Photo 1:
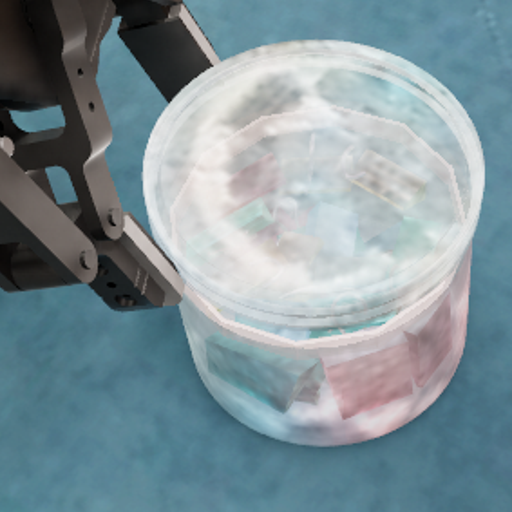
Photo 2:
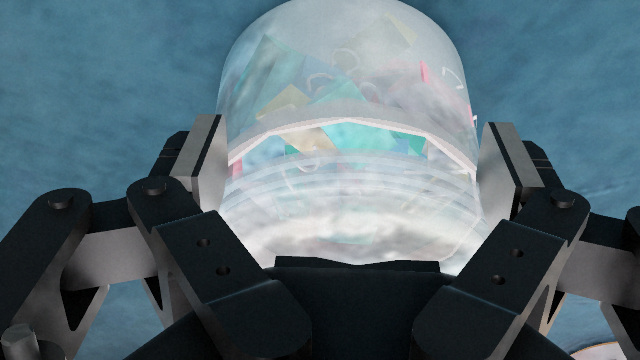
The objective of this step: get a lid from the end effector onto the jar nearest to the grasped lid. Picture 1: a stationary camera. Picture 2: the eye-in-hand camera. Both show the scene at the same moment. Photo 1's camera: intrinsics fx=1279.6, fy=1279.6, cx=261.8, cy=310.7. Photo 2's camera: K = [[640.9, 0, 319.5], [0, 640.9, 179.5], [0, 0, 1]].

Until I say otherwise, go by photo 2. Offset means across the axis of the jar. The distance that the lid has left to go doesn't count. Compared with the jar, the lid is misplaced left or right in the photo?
Right
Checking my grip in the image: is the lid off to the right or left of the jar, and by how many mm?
Right, 1.4 mm
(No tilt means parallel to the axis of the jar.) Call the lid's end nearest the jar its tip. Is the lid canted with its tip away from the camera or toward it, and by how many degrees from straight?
Tip toward the camera, 3°
